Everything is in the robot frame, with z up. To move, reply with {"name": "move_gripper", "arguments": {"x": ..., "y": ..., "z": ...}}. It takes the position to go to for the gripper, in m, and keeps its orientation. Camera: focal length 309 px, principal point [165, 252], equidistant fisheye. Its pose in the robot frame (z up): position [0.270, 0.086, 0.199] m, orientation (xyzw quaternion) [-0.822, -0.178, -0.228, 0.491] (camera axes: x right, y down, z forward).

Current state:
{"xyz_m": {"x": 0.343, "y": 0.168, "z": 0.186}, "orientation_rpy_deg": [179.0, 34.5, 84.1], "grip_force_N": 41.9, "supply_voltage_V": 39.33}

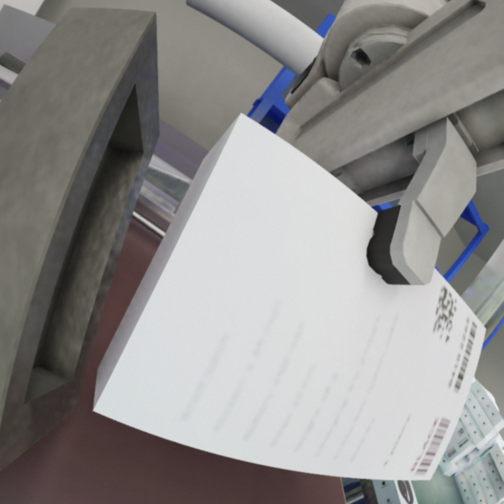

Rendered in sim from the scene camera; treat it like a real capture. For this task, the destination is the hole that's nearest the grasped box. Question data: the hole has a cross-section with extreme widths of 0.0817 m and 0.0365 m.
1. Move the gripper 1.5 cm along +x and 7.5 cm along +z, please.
{"name": "move_gripper", "arguments": {"x": 0.358, "y": 0.168, "z": 0.261}}
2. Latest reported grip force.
41.9 N
